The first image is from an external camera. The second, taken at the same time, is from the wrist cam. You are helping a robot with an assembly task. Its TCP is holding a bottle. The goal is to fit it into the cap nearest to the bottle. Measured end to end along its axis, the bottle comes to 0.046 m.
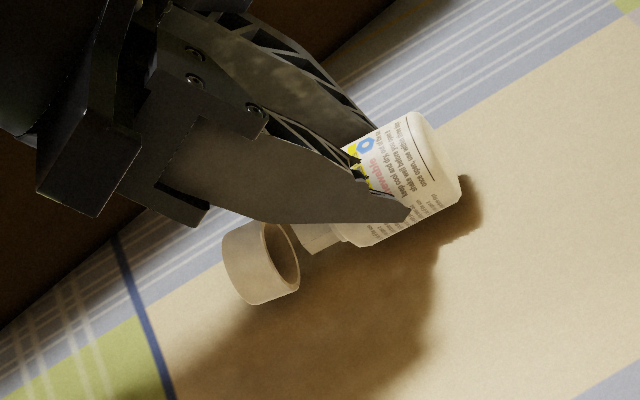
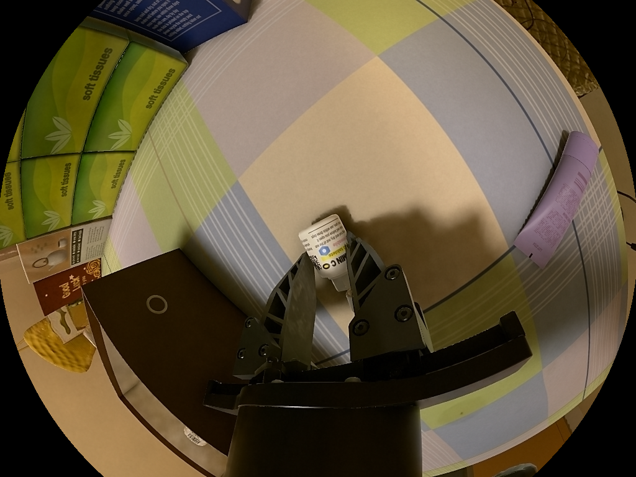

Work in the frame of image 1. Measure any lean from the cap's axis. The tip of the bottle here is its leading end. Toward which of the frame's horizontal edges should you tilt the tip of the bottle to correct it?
Toward the top edge
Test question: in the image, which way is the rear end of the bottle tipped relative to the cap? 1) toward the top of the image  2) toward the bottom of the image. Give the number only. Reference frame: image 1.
1
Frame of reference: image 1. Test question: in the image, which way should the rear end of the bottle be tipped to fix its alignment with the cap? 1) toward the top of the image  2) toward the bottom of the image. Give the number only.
2
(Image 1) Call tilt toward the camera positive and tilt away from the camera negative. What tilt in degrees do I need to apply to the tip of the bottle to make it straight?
-6°
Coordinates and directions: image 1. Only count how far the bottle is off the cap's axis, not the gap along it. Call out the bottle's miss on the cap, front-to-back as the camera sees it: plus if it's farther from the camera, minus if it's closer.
+6.3 mm
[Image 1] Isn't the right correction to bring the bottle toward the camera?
Yes
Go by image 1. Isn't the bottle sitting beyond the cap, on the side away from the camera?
Yes
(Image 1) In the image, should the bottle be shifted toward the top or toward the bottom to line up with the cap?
Toward the bottom
